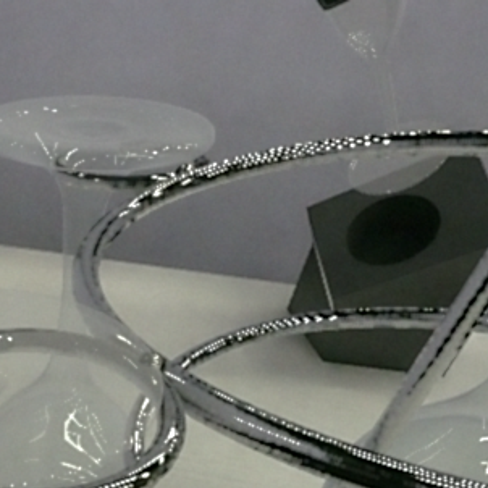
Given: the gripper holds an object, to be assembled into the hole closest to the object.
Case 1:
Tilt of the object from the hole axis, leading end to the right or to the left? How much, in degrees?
6° right
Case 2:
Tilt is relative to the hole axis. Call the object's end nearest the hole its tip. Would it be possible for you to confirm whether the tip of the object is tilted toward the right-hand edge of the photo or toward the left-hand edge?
It is tilted toward the right-hand edge.
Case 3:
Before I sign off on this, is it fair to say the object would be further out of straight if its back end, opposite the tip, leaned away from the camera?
Yes
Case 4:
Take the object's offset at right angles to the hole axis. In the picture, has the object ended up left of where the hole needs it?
No
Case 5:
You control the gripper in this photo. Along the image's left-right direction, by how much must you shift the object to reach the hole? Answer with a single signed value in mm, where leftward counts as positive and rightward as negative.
+5.5 mm
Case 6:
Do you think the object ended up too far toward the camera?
No
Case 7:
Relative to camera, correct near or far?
Near
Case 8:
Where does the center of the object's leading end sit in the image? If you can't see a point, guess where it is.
(398, 158)
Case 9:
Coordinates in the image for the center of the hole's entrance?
(391, 229)
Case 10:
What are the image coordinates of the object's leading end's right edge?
(451, 139)
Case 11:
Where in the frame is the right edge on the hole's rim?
(440, 218)
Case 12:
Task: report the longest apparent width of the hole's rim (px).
99
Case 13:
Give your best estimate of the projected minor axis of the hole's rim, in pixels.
65
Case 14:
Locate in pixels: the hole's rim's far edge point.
(390, 196)
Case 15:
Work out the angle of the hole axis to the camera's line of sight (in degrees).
38
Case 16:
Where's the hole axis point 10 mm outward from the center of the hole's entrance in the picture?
(391, 220)
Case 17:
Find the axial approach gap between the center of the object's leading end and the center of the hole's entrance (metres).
0.0545
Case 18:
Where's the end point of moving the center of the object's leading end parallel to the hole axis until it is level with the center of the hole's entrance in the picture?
(400, 214)
